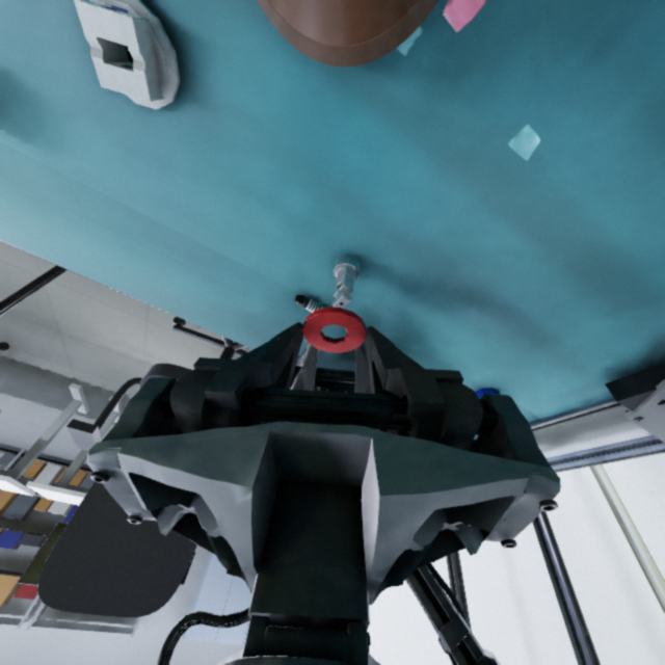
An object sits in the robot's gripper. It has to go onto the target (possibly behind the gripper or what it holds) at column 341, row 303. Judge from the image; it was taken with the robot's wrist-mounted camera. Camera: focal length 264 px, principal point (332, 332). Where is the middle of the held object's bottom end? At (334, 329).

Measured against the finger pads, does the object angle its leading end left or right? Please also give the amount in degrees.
Can't tell exactly from this view: probably between 27° left and 7° right. A closer look or another angle would help.
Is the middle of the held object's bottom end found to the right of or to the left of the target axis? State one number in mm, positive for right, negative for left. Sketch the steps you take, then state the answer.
Leading end at (334, 329), target at (341, 303)
Gap along the axis ≈ 25.1 mm
Pushed straight on, it lands at (338, 305)
Its miss has a component of 2.8 px left
Scale that way ≈ 1.32 px/mm
Offset = 2.8 / 1.32 = 2.1 mm
Answer: -2.1
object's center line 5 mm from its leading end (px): (334, 334)
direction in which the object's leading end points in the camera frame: [0.07, -0.76, 0.64]
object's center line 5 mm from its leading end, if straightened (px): (333, 334)
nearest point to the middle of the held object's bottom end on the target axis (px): (338, 327)
